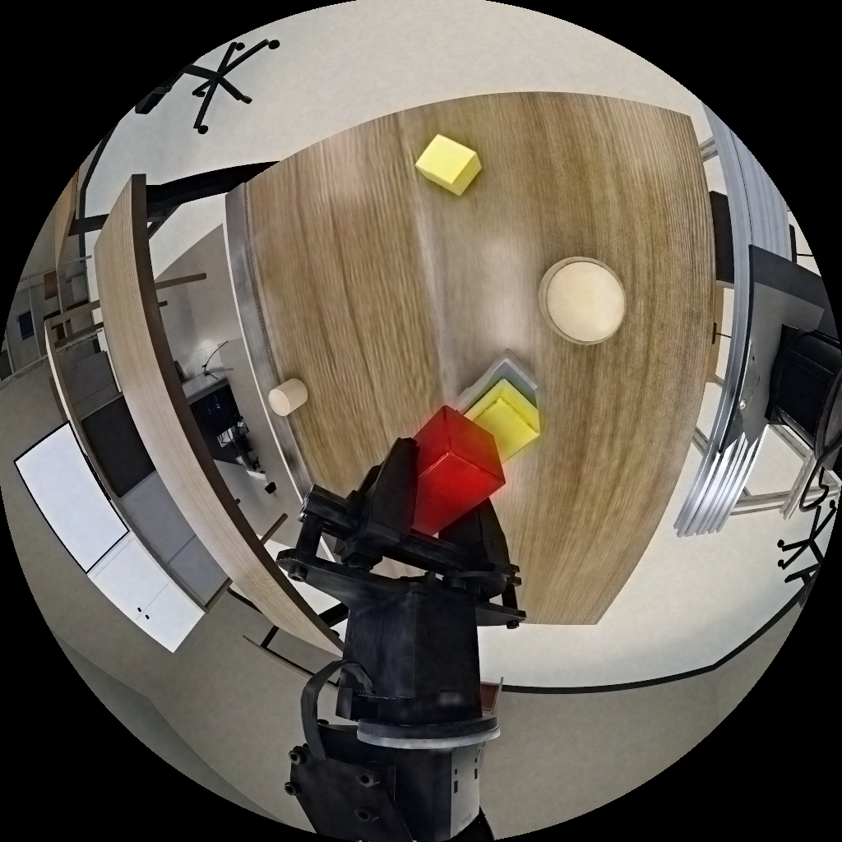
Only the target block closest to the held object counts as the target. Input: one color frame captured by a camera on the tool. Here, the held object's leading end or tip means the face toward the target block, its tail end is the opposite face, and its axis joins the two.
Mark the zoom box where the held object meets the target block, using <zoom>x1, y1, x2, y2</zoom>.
<zoom>290, 280, 620, 610</zoom>
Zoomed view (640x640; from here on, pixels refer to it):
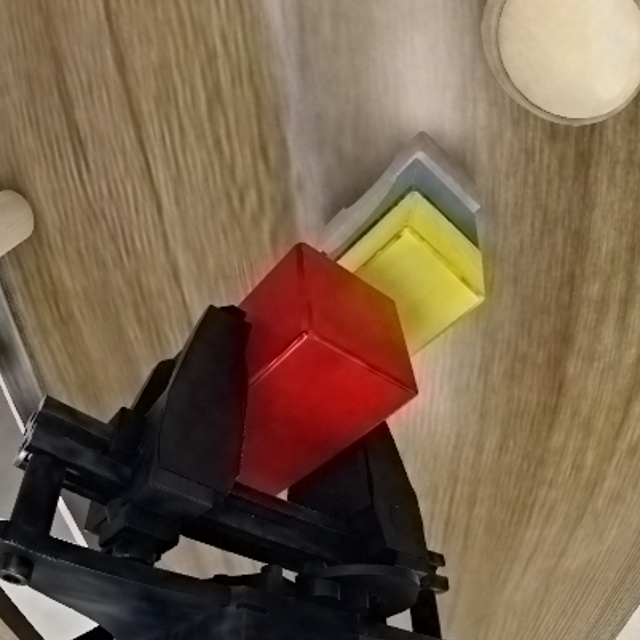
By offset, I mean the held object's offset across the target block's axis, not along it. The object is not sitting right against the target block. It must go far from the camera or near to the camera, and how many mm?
Near to the camera, by 5.1 mm.
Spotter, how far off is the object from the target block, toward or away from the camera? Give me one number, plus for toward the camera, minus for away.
-5.1 mm
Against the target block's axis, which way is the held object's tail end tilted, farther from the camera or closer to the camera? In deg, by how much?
farther, 4.4°
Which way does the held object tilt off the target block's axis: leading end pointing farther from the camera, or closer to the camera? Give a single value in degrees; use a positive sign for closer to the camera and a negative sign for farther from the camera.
4.4
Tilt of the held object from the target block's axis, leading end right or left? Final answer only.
left
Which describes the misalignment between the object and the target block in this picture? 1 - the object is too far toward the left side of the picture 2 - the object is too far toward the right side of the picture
1
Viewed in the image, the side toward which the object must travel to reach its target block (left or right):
Right
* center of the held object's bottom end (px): [271, 346]
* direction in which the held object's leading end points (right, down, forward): [0.02, -0.59, 0.81]
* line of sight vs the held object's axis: 43.7°
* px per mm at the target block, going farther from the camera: 3.1
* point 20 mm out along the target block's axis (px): [356, 376]
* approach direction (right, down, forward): [0.30, -0.45, 0.84]
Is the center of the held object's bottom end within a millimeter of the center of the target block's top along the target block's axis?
no
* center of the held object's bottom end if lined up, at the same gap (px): [359, 361]
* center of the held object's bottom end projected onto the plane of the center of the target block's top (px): [285, 318]
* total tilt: 17.8°
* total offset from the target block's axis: 23.0 mm
